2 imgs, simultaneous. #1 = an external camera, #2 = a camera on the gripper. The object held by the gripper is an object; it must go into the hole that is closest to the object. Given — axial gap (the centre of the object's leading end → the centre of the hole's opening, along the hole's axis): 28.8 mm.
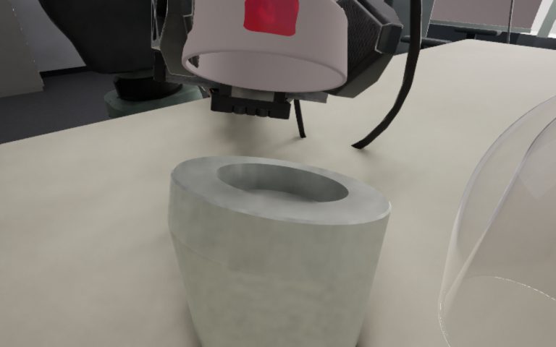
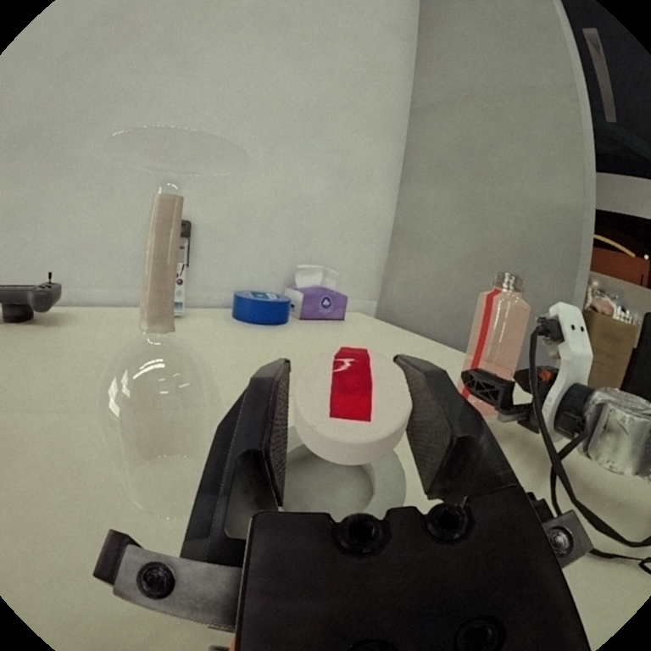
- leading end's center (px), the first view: (265, 76)
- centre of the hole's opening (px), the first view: (282, 179)
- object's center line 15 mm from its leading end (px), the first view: (270, 15)
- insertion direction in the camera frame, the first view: [-0.15, 0.96, 0.23]
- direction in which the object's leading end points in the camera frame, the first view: [-0.09, 0.99, 0.08]
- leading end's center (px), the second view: (351, 413)
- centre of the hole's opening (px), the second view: (324, 480)
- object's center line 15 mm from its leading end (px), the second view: (354, 387)
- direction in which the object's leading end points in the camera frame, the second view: [-0.01, 0.76, 0.64]
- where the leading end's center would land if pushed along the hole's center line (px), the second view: (349, 456)
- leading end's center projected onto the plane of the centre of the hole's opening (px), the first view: (250, 185)

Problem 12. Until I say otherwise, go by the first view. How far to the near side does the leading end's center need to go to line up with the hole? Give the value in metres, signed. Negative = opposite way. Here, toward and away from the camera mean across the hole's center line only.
-0.0124

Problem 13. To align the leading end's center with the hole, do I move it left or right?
right

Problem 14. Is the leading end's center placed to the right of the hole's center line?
no

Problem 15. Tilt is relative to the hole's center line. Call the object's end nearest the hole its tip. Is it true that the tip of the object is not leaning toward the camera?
No

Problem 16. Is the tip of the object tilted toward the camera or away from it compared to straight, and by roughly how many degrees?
Toward the camera, 8°

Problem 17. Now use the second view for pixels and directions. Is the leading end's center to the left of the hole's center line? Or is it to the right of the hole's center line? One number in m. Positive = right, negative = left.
+0.0103

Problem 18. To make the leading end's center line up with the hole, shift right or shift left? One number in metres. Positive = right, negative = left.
-0.0103

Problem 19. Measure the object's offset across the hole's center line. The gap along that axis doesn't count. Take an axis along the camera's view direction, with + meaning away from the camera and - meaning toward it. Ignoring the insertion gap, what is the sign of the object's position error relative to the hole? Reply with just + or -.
+
